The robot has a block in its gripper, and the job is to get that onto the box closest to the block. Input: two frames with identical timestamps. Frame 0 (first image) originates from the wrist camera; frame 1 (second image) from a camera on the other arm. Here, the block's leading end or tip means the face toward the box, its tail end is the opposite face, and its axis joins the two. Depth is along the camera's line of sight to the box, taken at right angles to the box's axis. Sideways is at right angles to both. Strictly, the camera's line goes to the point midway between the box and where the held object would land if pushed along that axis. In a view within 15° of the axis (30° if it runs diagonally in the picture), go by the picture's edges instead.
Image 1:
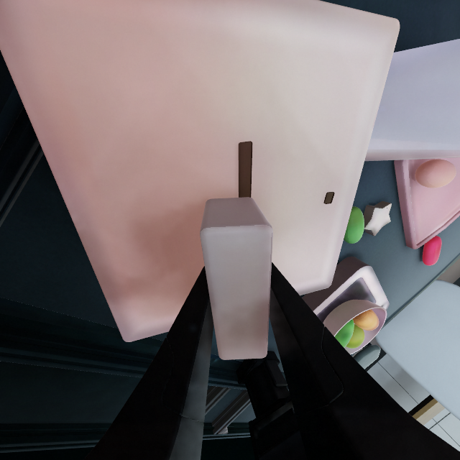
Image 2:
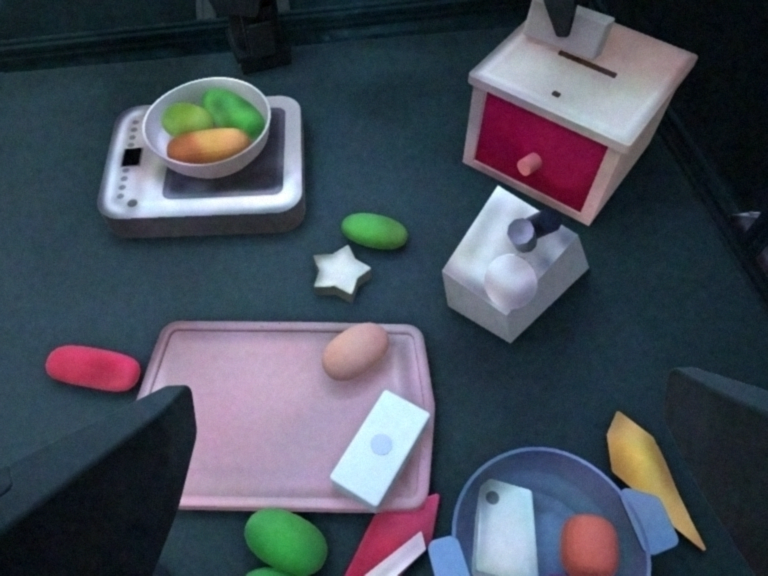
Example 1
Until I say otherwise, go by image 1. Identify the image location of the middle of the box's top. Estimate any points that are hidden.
(246, 205)

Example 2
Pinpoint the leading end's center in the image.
(233, 259)

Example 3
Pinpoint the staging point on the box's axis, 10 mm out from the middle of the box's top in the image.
(254, 211)

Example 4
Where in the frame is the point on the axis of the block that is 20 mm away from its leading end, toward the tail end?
(236, 285)

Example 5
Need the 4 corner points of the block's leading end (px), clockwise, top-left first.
(204, 198), (255, 195), (254, 303), (217, 306)

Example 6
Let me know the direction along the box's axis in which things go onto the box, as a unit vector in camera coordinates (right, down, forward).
[-0.30, -0.40, 0.87]

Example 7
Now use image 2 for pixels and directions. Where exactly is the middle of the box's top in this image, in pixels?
(585, 64)

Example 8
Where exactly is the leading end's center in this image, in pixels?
(561, 44)

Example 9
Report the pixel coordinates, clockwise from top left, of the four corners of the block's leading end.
(521, 34), (531, 28), (602, 54), (593, 61)

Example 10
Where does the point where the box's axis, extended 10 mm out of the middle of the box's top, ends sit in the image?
(588, 54)

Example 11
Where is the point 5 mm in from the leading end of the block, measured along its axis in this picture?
(563, 38)

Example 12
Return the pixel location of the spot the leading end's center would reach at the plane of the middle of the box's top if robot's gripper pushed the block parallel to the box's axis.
(560, 47)

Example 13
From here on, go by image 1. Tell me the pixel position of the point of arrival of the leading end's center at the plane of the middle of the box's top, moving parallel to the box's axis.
(231, 256)

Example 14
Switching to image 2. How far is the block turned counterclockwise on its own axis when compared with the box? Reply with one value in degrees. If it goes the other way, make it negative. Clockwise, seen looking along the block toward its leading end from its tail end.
2

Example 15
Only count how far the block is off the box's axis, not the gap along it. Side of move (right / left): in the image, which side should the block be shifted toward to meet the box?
Right

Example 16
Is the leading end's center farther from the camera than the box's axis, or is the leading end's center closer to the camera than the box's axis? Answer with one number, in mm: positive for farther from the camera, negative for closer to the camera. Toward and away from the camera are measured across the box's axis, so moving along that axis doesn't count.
17

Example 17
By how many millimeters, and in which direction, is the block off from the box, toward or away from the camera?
17 mm away from the camera

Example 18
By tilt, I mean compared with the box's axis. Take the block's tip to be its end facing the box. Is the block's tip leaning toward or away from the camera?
It's leaning toward the camera.

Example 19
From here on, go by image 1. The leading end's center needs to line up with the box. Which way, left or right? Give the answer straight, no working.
right
